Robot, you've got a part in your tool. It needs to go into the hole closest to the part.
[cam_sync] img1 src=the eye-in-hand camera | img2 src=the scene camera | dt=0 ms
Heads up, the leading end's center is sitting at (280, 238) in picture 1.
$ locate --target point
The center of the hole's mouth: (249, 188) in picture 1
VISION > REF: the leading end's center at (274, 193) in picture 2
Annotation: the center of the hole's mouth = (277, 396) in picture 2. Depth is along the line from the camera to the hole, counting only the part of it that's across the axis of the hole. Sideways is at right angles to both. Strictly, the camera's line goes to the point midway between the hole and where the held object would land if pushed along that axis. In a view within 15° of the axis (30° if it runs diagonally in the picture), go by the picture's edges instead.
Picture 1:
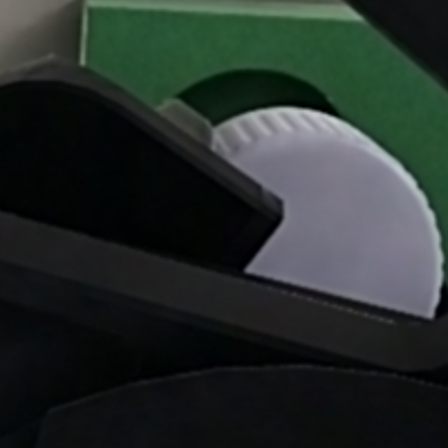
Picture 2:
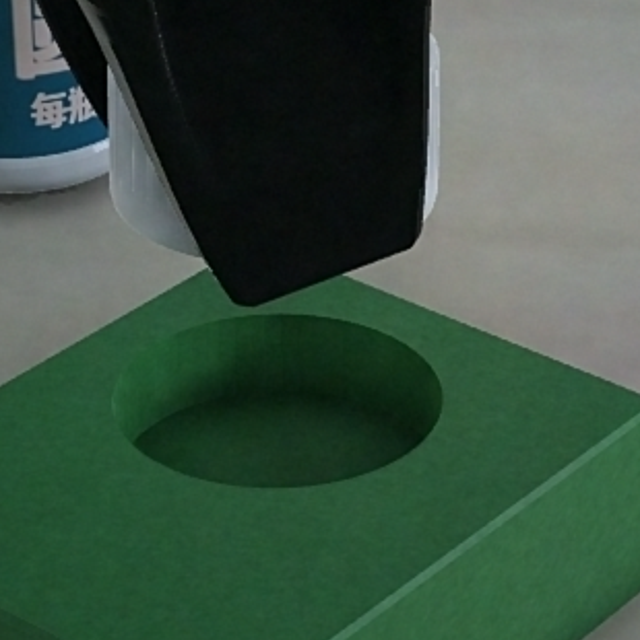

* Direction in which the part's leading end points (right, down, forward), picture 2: [-0.02, 0.89, 0.46]
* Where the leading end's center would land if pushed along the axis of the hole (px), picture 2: (277, 398)
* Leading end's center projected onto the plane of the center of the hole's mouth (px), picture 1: (250, 190)
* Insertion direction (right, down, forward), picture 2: [-0.01, 0.87, 0.50]
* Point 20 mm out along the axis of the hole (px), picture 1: (270, 222)
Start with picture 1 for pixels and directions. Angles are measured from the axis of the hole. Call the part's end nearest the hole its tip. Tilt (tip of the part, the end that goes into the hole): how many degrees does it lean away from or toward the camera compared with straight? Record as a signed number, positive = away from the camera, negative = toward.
2°
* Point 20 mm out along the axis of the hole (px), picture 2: (275, 244)
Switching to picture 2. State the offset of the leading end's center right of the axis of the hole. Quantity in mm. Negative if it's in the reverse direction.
-0.1
